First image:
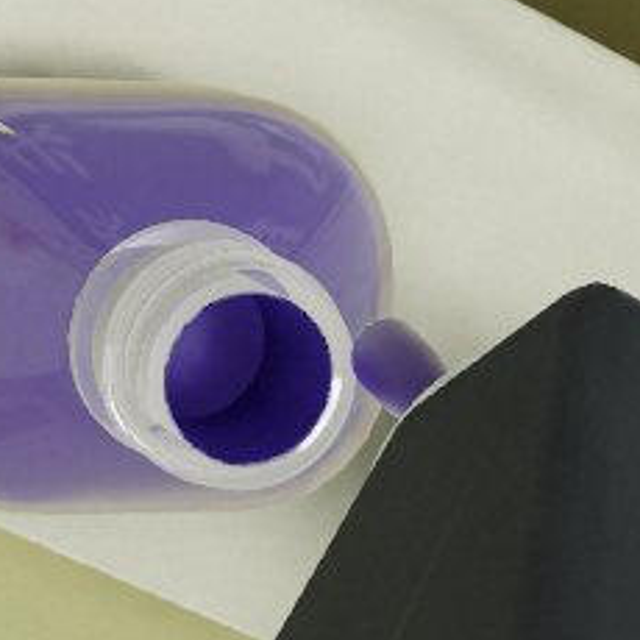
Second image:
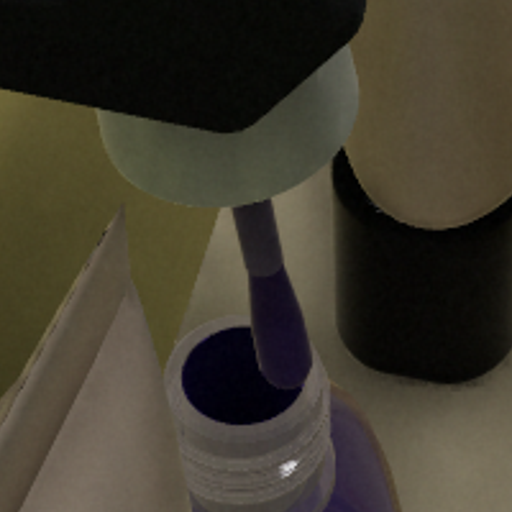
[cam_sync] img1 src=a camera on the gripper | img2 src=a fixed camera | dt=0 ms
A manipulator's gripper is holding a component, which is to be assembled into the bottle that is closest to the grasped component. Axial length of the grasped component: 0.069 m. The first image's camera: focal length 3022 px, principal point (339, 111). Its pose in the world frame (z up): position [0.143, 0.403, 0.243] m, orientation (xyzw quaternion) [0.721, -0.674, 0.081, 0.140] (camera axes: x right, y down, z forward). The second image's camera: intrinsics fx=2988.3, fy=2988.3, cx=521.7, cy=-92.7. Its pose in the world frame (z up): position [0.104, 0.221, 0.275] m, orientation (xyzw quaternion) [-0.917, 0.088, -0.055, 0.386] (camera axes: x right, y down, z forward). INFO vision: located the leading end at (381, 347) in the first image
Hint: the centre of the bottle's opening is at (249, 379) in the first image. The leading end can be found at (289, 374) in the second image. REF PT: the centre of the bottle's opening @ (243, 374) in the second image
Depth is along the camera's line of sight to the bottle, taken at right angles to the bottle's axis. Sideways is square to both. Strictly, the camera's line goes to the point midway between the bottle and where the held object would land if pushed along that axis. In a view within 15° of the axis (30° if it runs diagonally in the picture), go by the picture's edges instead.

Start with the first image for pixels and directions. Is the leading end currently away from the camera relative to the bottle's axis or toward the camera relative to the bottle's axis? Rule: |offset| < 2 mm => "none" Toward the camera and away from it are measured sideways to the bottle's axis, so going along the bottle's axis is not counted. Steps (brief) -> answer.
The first image: leading end at (381, 347), bottle at (249, 379)
The second image: leading end at (289, 374), bottle at (243, 374)
Let g be the gap along the axis, d the offset away from the first image's camera, and s the offset downward in the first image
s ≈ -4.8 mm
In the first image it looks 4.8 mm out along the axis: 0.33 g + 0.94 d + 0.04 s = 4.8
In the second image it looks -0.2 mm out along the axis: 0.6 g - 0.74 d + 0.29 s = -0.2
Solving: g = 6.0 mm, d = 3.2 mm
Answer: away
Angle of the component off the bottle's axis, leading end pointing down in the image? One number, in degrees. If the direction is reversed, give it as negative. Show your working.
Leading end at (381, 347)
10 mm back along its center line: (435, 405)
If it were straight, that would be at (447, 382)
The difference has a component of 25.7 px down in the image
At about 20.88 px/mm, that's 25.7 / 20.88 = 1.2 mm
Its rear end leans asin(1.2 / 10) = 7° that way, so its leading end points up in the image
Answer: -7
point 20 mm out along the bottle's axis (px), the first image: (369, 455)
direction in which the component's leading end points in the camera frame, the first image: [-0.25, -0.20, 0.95]
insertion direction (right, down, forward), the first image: [-0.31, -0.09, 0.95]
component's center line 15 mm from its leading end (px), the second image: (259, 238)
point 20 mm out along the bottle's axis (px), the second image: (234, 201)
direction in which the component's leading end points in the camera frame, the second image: [0.09, 0.73, 0.67]
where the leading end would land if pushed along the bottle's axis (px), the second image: (290, 422)
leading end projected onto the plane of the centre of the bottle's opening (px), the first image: (345, 329)
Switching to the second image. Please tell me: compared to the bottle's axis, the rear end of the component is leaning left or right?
left
